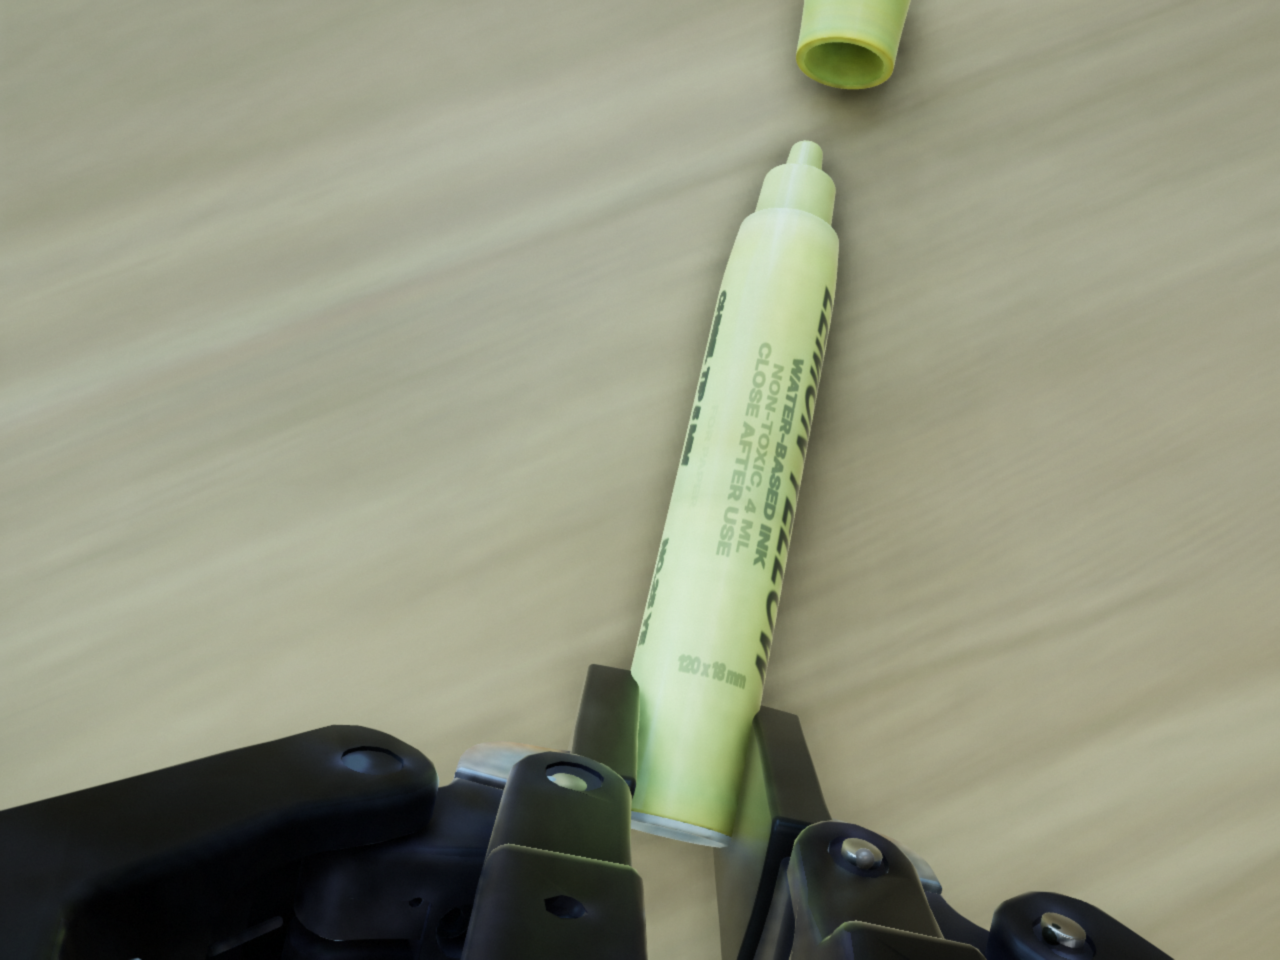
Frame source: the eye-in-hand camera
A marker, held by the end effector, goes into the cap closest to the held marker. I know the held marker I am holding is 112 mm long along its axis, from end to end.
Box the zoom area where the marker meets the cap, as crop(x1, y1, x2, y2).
crop(720, 0, 1120, 400)
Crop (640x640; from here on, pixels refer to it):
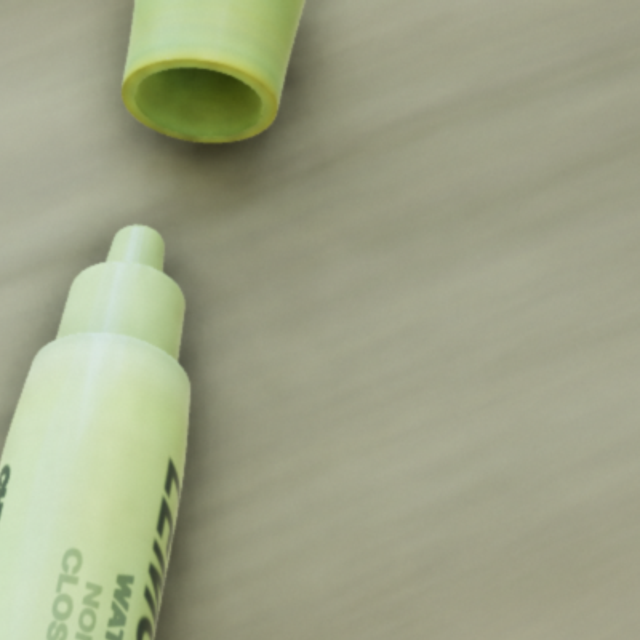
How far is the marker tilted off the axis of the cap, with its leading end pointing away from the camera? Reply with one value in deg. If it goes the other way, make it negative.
+13
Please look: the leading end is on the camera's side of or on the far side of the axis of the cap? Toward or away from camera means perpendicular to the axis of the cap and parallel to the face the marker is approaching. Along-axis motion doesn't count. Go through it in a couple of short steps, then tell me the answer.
Leading end at [142, 226], cap at [198, 103]
Gap along the axis ≈ 10.7 mm
Pushed straight in, it lands at [161, 130]
Its miss has a component of 33.0 px away from the camera
Scale that way ≈ 5.09 px/mm
Offset = 33.0 / 5.09 = 6.5 mm
Final answer: far side
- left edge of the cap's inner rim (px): [134, 93]
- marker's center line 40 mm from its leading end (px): [72, 562]
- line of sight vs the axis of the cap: 61°
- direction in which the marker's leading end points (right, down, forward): [0.22, -0.91, 0.36]
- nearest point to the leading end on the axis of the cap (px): [179, 201]
